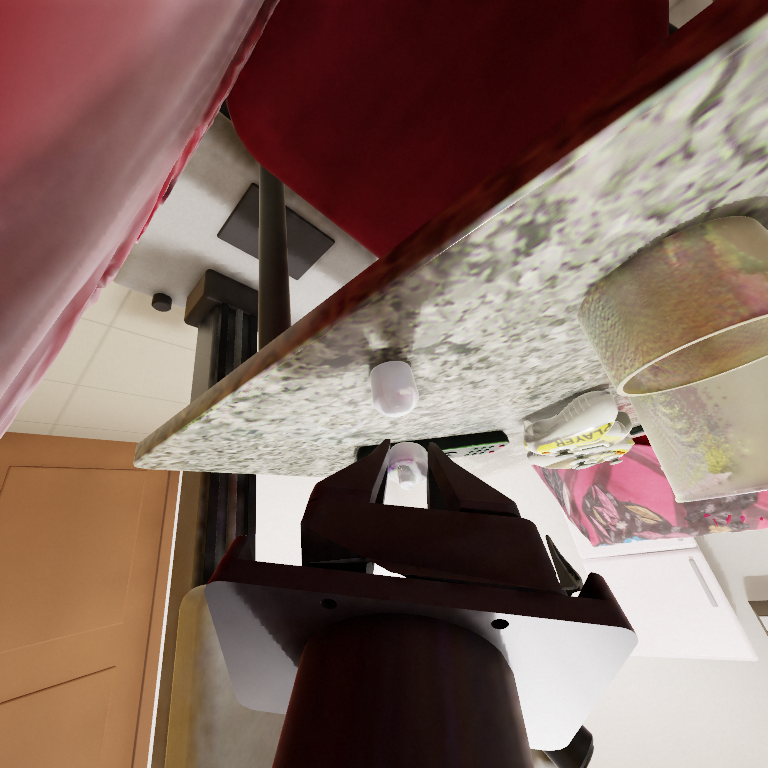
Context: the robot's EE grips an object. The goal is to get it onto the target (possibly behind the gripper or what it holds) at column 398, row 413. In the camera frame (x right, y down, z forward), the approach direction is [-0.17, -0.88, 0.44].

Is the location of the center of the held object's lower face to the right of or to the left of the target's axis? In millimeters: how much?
0 mm
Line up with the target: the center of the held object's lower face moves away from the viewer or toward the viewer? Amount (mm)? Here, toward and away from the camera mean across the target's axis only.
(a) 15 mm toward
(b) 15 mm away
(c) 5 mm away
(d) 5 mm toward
c
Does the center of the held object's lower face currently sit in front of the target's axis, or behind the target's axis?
in front
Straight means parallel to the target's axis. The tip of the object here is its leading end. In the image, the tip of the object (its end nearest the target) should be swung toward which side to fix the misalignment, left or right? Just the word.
left
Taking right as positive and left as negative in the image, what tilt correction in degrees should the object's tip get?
-10°
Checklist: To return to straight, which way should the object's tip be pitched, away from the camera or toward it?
The tip should be pitched 29° toward the camera.
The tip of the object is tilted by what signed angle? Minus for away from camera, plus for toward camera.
-29°
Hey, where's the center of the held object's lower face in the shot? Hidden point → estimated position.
(408, 454)
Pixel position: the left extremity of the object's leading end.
(388, 455)
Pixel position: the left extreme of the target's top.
(385, 415)
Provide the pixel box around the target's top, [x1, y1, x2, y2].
[385, 407, 411, 418]
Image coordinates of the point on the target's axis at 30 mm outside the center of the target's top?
(408, 460)
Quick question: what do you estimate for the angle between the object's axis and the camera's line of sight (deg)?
49
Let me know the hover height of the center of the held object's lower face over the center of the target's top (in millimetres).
28
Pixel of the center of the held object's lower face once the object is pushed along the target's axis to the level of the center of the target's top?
(398, 410)
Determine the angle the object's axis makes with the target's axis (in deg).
30
